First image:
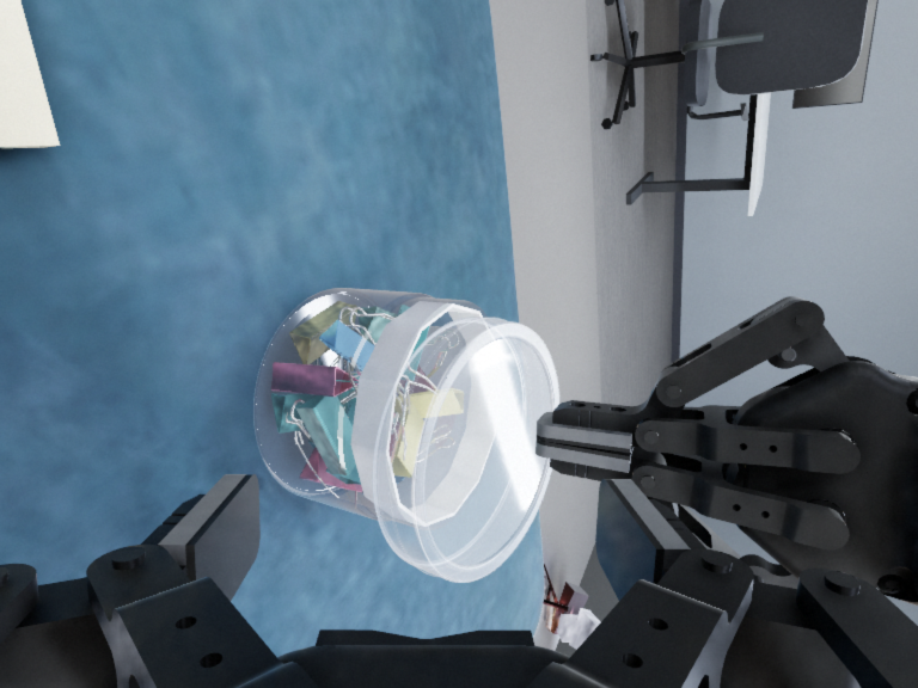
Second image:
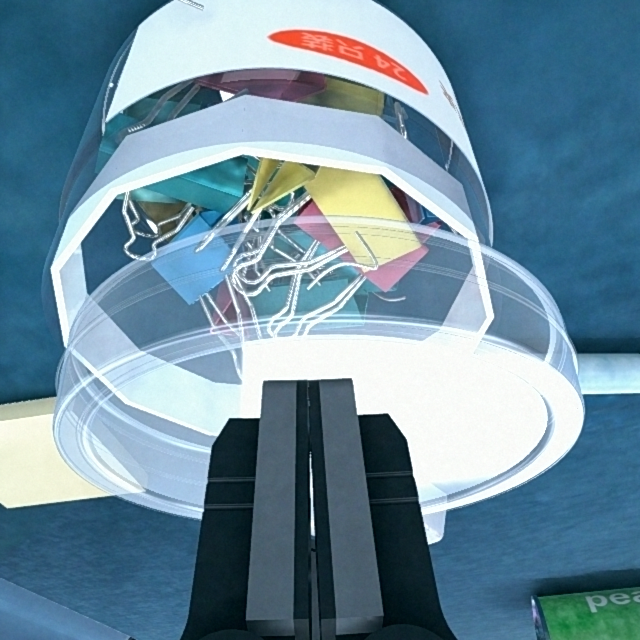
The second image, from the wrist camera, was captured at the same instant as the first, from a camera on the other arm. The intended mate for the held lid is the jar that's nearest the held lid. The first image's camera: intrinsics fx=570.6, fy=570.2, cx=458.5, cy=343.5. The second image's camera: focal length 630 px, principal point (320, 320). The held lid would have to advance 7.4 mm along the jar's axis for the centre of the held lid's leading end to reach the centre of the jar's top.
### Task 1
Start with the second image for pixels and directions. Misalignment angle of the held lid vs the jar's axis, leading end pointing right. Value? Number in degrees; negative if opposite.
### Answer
0

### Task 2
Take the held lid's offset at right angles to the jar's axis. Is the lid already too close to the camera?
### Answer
No

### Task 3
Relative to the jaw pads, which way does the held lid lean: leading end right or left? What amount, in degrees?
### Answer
Can't tell exactly from this view: somewhere between 14° left and 49° right. A closer look or another angle would help.

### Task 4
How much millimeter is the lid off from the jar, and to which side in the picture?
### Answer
8.8 mm to the right

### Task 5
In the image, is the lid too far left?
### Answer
No

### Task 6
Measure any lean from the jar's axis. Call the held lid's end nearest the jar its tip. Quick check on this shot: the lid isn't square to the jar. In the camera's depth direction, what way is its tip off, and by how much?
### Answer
Toward the camera, 7°
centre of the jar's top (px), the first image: (453, 414)
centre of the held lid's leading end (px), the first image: (461, 440)
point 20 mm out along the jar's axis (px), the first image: (496, 422)
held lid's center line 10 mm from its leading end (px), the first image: (481, 446)
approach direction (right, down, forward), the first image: [-0.87, -0.10, 0.49]
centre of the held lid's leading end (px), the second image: (317, 375)
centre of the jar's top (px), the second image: (276, 332)
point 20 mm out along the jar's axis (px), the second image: (275, 411)
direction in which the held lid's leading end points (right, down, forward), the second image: [-0.03, -0.83, 0.55]
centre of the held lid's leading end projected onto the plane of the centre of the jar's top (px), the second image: (316, 348)
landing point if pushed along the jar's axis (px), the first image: (445, 437)

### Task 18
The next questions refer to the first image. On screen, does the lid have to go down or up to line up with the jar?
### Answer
Up
